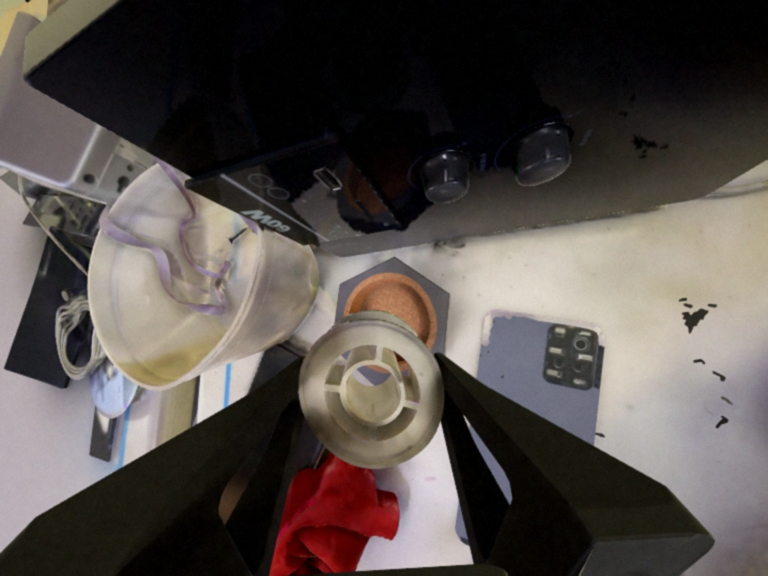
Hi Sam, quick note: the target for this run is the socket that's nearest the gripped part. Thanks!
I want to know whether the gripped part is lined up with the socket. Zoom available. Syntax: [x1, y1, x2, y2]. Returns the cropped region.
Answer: [290, 220, 540, 470]
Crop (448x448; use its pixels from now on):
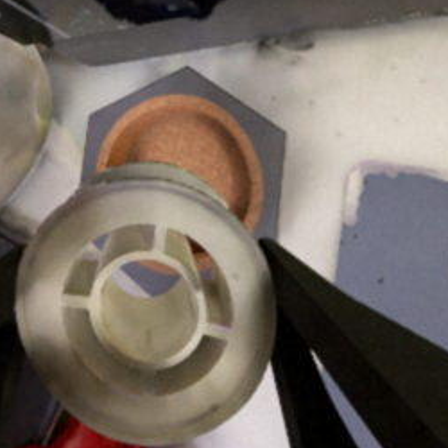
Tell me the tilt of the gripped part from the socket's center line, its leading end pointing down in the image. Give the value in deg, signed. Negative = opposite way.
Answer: -11
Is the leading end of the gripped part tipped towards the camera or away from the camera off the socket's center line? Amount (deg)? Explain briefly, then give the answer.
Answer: Leading end at (147, 262)
30 mm back along its center line: (145, 304)
If it were straight, that would be at (103, 286)
The difference has a component of 33.9 px towards the camera
At about 4.18 px/mm, that's 33.9 / 4.18 = 8.1 mm
Its rear end leans asin(8.1 / 30) = 16° that way, so its leading end points away from the camera
So: Away, 16 degrees
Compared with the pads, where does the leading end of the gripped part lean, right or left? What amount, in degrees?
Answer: 0 degrees
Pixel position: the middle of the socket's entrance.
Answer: (173, 182)
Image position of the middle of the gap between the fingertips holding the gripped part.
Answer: (146, 260)
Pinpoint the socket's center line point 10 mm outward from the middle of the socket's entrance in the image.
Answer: (166, 182)
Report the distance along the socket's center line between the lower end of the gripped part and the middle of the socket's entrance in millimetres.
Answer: Hard to tell at this size: probably 37 to 55 mm. A closer look would help.
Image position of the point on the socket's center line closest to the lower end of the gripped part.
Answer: (137, 183)
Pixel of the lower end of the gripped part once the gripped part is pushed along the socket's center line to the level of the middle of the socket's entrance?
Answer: (182, 243)
